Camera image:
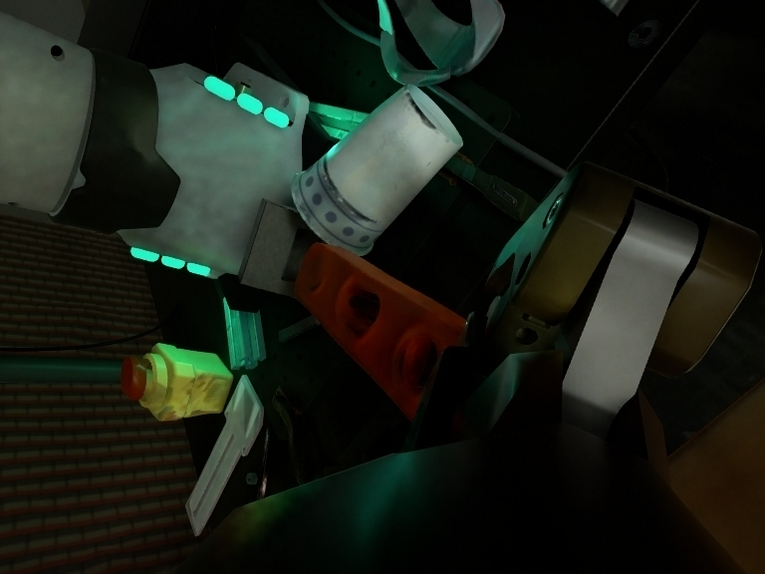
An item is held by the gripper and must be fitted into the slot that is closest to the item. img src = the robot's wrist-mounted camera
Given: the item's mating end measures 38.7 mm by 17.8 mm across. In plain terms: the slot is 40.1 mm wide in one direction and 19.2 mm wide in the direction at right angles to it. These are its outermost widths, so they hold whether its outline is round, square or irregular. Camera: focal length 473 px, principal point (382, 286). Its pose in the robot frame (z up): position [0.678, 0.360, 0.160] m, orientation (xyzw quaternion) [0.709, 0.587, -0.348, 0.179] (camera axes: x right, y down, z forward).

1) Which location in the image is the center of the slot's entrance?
(302, 256)
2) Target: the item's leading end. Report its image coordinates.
(313, 268)
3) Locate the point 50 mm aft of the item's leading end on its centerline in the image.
(348, 295)
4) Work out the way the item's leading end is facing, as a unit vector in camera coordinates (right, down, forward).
[-0.49, -0.33, 0.80]
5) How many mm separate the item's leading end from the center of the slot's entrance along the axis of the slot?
Hard to tell at this size: roughly 23 to 57 mm. A closer look would help.
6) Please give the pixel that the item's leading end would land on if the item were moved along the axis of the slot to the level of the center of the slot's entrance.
(302, 256)
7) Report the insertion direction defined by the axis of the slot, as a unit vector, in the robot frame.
[-0.52, -0.78, -0.36]
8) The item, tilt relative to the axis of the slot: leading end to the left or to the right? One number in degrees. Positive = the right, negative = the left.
-10
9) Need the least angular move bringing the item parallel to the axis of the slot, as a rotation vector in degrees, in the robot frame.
[9, -7, 2]
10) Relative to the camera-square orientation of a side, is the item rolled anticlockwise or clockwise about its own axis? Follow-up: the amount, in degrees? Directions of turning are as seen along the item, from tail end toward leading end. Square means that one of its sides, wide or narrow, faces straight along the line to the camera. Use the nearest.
anticlockwise, 20 deg
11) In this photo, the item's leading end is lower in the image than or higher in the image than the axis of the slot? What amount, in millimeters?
higher, 0.1 mm
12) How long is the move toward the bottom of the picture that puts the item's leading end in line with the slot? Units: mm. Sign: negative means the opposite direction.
+0.1
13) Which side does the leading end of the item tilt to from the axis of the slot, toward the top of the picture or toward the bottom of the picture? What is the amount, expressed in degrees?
up, 6 deg
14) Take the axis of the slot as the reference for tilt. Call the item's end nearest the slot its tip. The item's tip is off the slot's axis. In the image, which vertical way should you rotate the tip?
Down
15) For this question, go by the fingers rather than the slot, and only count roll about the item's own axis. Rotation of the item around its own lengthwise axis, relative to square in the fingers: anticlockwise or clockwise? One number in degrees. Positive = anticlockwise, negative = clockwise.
0
